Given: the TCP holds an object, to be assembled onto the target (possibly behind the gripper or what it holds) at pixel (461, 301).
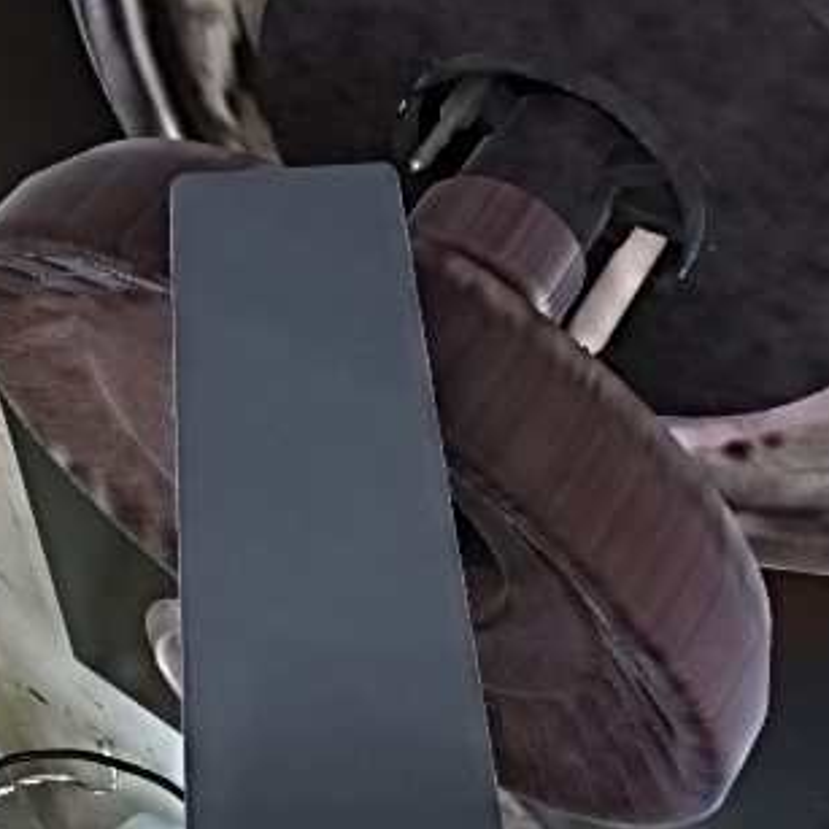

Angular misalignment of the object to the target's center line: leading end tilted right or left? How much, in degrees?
1 degree right
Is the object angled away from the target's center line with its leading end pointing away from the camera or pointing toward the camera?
toward
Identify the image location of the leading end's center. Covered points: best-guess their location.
[361, 445]
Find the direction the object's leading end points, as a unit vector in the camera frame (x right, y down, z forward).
[0.60, -0.71, 0.37]
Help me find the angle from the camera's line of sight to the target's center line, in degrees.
56
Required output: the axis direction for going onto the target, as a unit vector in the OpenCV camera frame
[0.57, -0.69, 0.44]
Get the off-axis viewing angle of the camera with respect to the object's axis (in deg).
68
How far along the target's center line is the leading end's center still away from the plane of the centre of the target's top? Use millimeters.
30 mm
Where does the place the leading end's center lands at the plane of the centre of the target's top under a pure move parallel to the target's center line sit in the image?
[460, 301]
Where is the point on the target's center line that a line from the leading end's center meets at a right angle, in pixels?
[361, 444]
